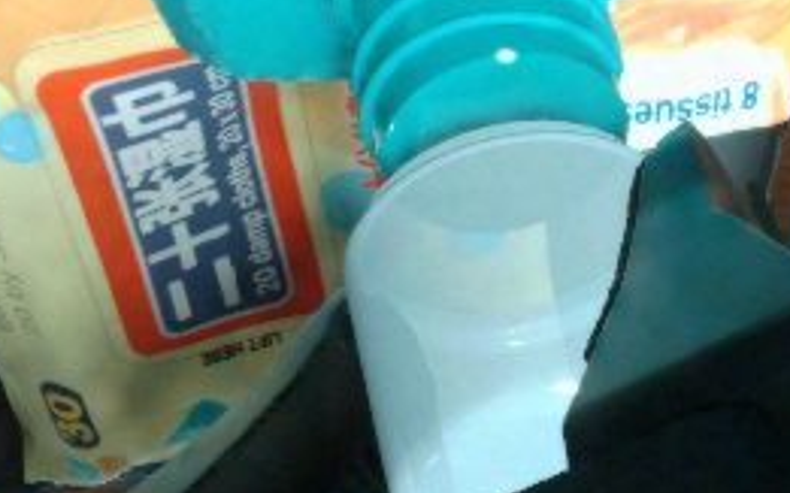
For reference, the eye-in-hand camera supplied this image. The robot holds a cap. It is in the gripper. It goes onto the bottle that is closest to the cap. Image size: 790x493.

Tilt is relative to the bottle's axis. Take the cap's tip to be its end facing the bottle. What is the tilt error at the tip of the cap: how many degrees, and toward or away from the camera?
3° toward the camera
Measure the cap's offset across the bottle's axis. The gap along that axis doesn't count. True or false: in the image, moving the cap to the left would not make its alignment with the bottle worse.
False
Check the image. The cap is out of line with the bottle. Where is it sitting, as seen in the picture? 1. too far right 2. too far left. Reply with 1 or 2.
2
